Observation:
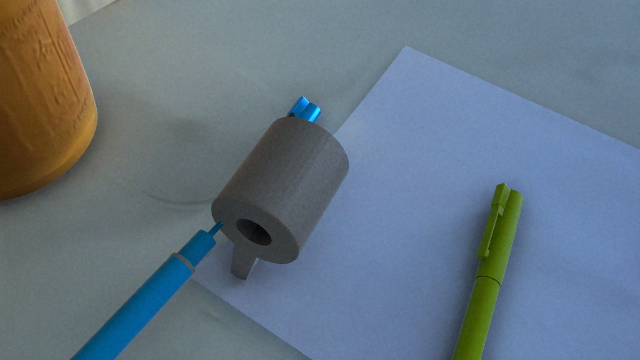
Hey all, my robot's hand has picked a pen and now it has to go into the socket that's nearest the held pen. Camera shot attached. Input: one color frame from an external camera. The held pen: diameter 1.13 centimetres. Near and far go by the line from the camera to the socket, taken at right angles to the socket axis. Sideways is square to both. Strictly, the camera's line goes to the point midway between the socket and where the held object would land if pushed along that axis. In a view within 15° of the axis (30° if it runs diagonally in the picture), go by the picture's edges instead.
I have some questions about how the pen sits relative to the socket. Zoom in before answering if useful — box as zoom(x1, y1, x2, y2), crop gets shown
zoom(130, 150, 300, 320)
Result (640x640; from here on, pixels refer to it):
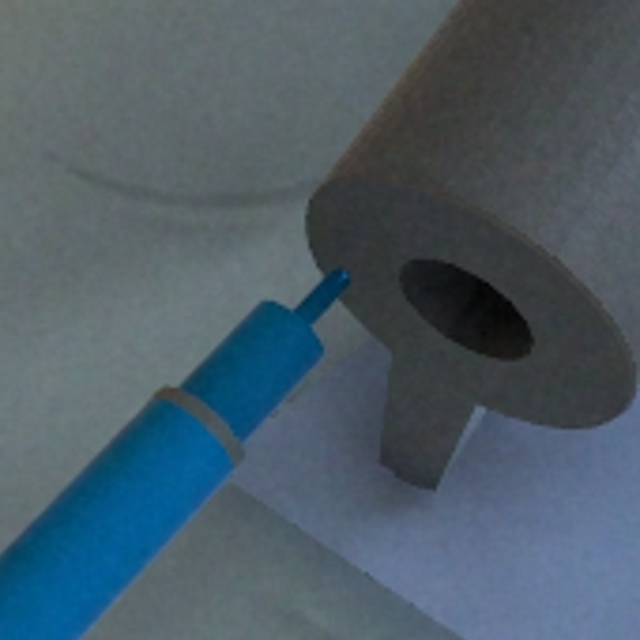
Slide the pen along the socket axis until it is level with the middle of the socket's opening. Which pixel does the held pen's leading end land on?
[360, 252]
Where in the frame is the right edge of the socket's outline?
[530, 354]
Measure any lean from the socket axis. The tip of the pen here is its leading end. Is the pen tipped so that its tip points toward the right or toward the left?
Its tip points toward the right.
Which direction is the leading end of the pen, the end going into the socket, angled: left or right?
right
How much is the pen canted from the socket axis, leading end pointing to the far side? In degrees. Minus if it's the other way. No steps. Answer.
1
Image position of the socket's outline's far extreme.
[445, 336]
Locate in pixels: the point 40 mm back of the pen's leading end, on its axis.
[85, 549]
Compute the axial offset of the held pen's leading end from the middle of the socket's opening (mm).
2.9 mm
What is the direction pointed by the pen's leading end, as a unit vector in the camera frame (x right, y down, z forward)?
[0.53, -0.63, 0.57]
